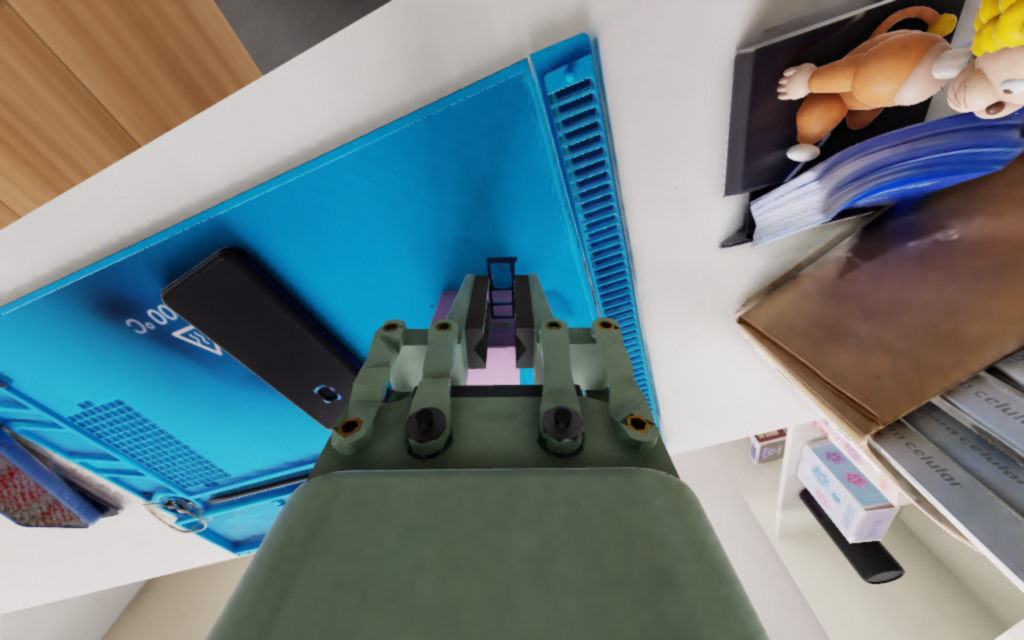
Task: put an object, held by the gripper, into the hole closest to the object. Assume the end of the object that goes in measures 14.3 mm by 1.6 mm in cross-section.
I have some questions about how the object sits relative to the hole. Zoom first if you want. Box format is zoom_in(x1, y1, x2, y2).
zoom_in(450, 220, 570, 340)
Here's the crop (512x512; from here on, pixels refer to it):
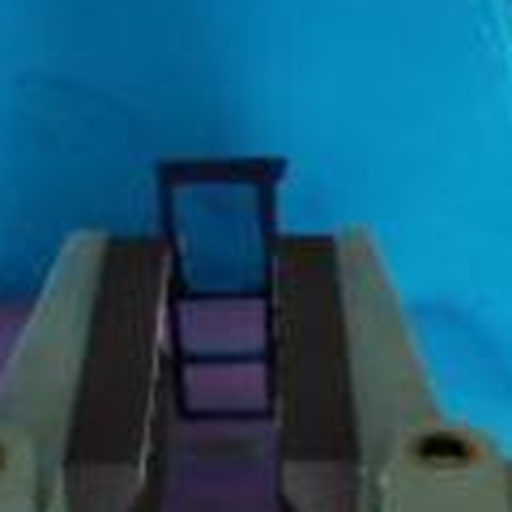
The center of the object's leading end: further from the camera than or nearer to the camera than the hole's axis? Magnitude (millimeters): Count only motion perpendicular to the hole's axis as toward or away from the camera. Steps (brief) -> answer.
Leading end at (227, 418), hole at (192, 448)
Gap along the axis ≈ 6.1 mm
Pushed straight in, it lands at (230, 456)
Its miss has a component of 9.8 px nearer to the camera
Scale that way ≈ 4.04 px/mm
Offset = 9.8 / 4.04 = 2.4 mm
Answer: 2.4 mm nearer
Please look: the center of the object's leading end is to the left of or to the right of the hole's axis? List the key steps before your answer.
Leading end at (227, 418), hole at (192, 448)
Gap along the axis ≈ 6.1 mm
Pushed straight in, it lands at (230, 456)
Its miss has a component of 36.7 px to the right
Scale that way ≈ 7.3 px/mm
Offset = 36.7 / 7.3 = 5.0 mm
Answer: right
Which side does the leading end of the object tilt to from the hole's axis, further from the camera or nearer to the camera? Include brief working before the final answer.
If it were straight, the object would be seen about 58° from end-on
It's seen about 54° from end-on
Its back end leans 58 - 54 = 4° nearer to the camera, so its leading end points further from the camera
Answer: further
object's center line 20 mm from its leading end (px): (219, 289)
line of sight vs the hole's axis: 57°
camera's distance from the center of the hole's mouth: 19.2 cm
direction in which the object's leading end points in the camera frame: [0.04, 0.80, 0.59]
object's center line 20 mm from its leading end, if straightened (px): (219, 284)
